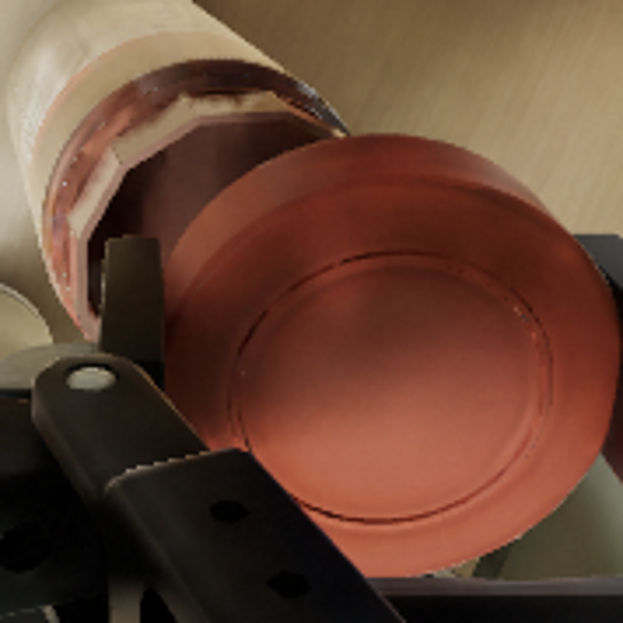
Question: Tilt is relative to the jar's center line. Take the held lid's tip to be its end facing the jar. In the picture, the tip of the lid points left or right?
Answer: right
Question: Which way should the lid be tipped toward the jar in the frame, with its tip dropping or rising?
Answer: dropping
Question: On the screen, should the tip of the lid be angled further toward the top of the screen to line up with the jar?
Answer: No
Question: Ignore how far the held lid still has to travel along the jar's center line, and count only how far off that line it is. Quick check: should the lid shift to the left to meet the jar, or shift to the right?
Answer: It should shift to the left.
